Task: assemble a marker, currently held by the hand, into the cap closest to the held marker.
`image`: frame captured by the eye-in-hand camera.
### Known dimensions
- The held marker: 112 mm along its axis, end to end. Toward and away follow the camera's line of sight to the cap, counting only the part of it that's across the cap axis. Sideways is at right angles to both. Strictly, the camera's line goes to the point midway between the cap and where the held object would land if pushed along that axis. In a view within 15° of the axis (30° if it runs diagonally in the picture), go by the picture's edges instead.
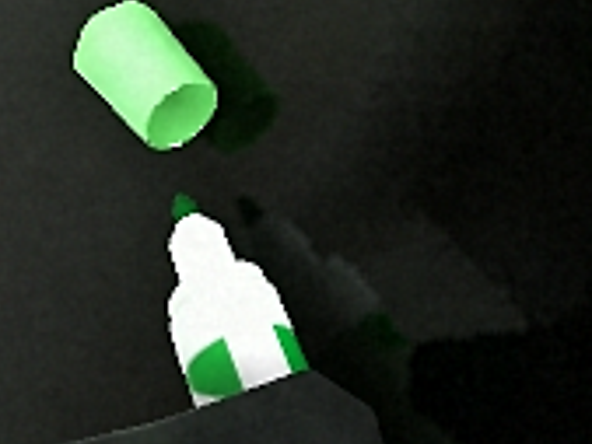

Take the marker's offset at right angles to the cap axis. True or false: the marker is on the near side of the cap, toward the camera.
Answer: False
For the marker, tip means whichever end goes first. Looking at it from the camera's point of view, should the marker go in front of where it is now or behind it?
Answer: front
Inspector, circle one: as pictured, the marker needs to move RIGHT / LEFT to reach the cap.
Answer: Right
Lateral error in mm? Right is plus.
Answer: -9.3 mm
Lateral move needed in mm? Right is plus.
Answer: 9.3 mm
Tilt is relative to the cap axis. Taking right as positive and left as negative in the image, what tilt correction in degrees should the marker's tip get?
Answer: -15°
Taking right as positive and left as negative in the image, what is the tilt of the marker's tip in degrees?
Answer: 15°
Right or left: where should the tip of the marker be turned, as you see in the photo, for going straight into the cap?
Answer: left
